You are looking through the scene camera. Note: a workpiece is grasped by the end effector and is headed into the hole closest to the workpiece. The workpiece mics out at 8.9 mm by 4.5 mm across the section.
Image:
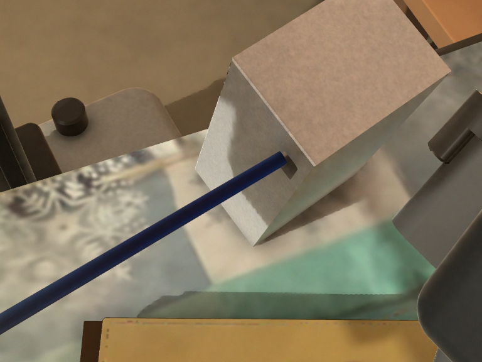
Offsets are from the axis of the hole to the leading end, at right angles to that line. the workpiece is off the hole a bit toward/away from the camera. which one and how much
toward, 3 mm

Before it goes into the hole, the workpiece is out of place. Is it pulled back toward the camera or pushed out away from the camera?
Pulled back

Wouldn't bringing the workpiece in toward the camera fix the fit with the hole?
No

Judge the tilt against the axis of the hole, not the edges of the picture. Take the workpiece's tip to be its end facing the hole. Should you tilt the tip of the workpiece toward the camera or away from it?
toward

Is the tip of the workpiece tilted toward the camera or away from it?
away

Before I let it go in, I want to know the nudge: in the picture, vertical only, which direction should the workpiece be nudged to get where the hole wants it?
Down

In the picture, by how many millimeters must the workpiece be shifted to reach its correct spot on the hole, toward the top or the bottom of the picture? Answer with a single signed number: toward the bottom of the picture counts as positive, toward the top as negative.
+3 mm

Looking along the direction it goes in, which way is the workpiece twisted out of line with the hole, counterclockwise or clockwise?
It's twisted 11° clockwise out of line.

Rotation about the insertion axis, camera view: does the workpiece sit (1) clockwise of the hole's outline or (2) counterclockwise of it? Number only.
1

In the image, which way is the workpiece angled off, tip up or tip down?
Tip down
